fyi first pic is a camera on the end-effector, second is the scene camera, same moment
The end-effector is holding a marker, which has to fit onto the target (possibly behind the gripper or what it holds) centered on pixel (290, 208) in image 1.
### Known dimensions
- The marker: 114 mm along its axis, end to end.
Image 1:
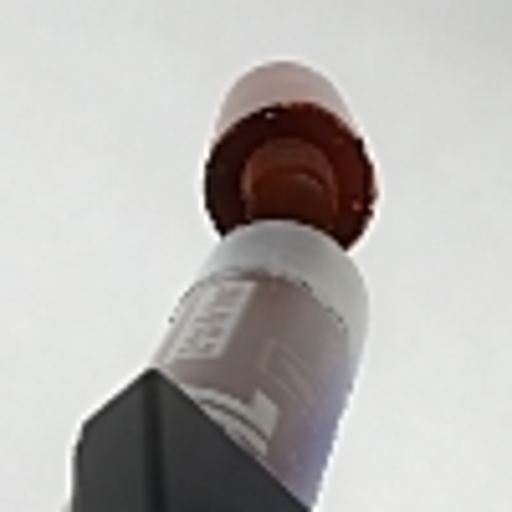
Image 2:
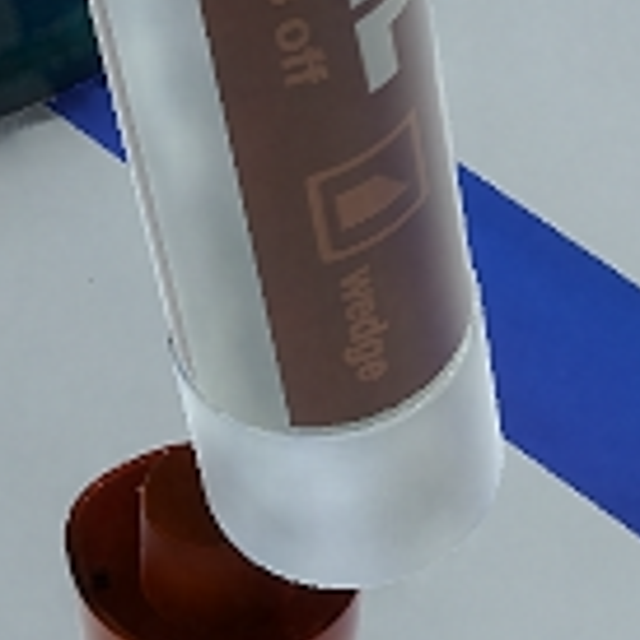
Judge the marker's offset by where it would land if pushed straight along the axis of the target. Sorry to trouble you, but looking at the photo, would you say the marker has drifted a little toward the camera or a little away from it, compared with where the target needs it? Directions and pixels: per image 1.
away
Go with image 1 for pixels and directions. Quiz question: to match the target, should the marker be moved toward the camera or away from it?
Toward it
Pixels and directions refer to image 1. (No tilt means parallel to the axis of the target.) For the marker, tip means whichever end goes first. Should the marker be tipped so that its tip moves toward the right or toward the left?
Its tip should move toward the left.
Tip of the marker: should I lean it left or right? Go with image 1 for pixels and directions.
Left.
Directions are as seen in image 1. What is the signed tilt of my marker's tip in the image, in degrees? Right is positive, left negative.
9°
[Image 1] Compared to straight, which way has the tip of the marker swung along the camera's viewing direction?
Away from the camera
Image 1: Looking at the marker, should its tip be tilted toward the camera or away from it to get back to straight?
toward
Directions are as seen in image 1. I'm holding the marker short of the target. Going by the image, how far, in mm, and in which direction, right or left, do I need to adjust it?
1.6 mm, right
